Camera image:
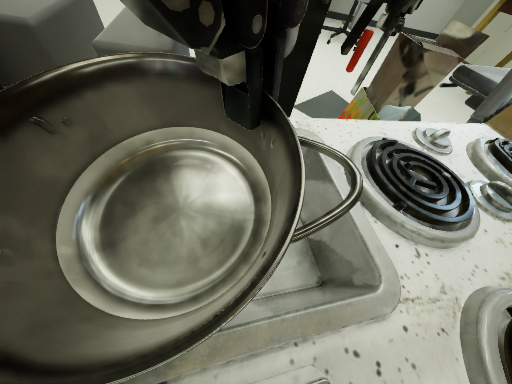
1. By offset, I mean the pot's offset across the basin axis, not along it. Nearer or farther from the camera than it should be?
nearer
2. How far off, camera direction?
4.1 mm too close to the camera.
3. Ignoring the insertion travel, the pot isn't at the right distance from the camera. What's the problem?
It's too close to the camera.
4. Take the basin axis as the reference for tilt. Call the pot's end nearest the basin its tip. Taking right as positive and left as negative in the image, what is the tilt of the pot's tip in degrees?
6°
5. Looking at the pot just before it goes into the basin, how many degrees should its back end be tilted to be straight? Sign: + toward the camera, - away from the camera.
-6°
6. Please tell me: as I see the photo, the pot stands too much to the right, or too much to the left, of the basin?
Too much to the left
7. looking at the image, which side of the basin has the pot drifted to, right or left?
left
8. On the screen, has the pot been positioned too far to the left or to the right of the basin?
It has been positioned too far to the left.
